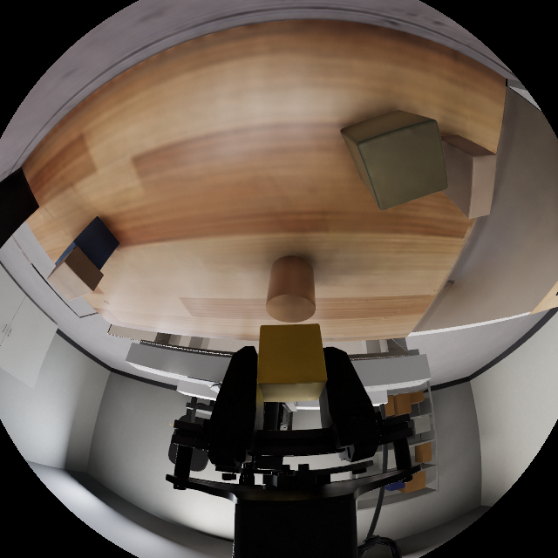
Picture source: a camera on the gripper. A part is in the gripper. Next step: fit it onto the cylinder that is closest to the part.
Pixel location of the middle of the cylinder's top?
(290, 310)

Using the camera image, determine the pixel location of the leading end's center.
(289, 340)

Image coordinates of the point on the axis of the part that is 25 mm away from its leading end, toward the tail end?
(291, 386)

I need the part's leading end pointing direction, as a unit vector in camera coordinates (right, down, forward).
[-0.01, -0.67, 0.74]

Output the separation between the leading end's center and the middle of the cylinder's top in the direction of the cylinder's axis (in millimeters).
18.3 mm

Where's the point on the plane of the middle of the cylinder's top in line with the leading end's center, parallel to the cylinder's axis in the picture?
(290, 310)

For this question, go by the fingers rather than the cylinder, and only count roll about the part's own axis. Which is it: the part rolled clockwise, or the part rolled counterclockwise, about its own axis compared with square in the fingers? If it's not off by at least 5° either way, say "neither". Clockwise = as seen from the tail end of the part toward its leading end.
neither

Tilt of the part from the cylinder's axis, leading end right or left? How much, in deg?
Left, 4°

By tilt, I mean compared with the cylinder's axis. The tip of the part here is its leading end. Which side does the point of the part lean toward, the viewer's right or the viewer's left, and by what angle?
The viewer's left, 4°

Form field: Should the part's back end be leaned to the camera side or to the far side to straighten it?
The back end should be leaned 6° to the far side.

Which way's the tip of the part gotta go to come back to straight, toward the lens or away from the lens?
Toward
